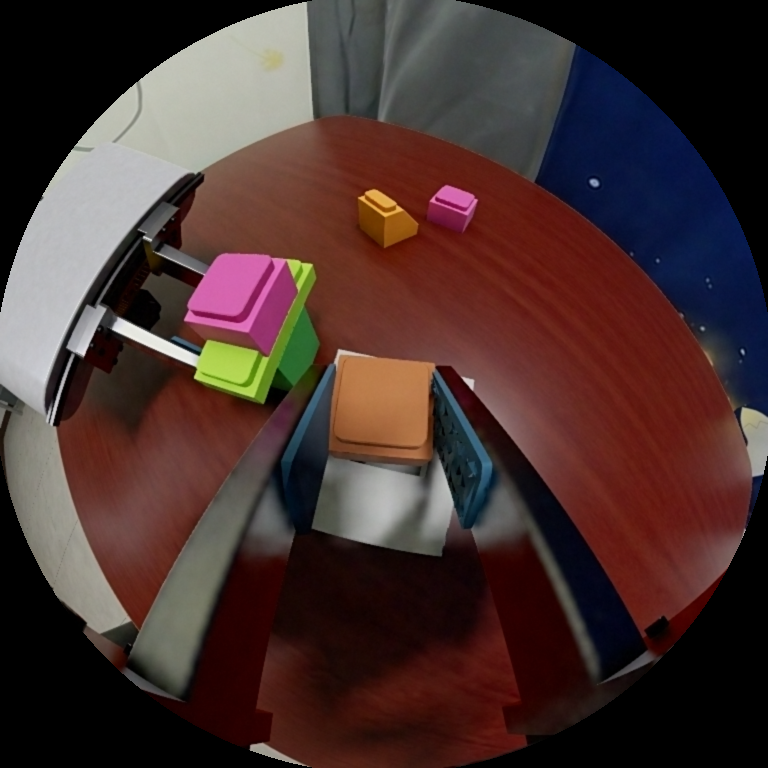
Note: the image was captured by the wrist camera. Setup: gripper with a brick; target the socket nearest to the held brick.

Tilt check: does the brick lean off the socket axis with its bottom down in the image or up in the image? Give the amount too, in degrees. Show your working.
Bottom at [381, 420]
20 mm back along its center line: [382, 403]
If it were straight, that would be at [382, 407]
The difference has a component of 4.2 px up in the image
At about 3.23 px/mm, that's 4.2 / 3.23 = 1.3 mm
Its upper end leans asin(1.3 / 20) = 4° that way, so its bottom points down in the image
Answer: down, 4°
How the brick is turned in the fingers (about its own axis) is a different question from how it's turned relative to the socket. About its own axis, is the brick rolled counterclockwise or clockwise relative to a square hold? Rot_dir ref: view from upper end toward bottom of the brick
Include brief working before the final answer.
Across its bottom, its midline runs from [339, 416] to [423, 424]
Square in the fingers, that would run from [339, 420] to [423, 420]
So it's rolled about 5° clockwise
Answer: clockwise
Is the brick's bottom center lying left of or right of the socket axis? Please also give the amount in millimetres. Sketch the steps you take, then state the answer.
Bottom at [381, 420], socket at [389, 422]
Gap along the axis ≈ 2.1 mm
Pushed straight in, it lands at [381, 421]
Its miss has a component of 7.9 px left
Scale that way ≈ 2.65 px/mm
Offset = 7.9 / 2.65 = 3.0 mm
Answer: left, 3.0 mm
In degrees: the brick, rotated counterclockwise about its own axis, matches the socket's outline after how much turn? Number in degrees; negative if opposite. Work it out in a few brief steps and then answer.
Across its bottom, its midline runs from [339, 416] to [423, 424]
Matched to the socket, that would run from [340, 410] to [423, 429]
So it's rolled about 8° counterclockwise
Answer: -8
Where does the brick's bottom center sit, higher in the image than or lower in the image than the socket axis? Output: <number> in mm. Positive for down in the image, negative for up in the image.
-0.3
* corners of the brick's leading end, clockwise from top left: [345, 377], [425, 385], [421, 466], [333, 458]
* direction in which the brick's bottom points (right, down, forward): [-0.03, 0.39, 0.92]
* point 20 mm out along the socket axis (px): [392, 409]
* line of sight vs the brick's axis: 15°
